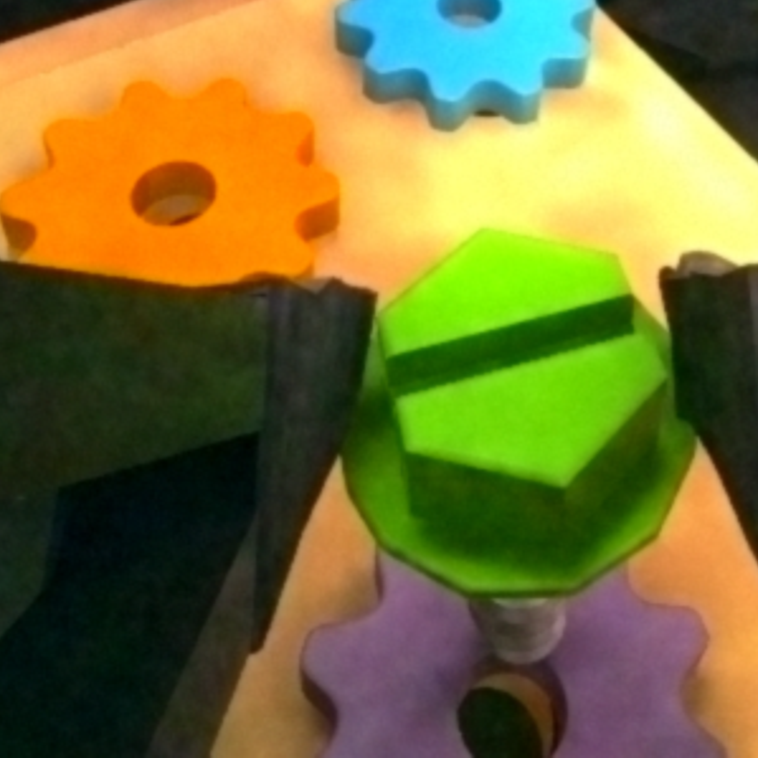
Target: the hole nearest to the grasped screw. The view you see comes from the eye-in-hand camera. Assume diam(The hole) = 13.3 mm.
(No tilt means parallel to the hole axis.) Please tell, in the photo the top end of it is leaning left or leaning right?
left

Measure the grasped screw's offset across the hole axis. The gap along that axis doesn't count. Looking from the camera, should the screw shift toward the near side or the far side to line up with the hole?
Near side

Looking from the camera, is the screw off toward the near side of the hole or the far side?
Far side

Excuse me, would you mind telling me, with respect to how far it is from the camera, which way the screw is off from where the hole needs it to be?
Too far from the camera
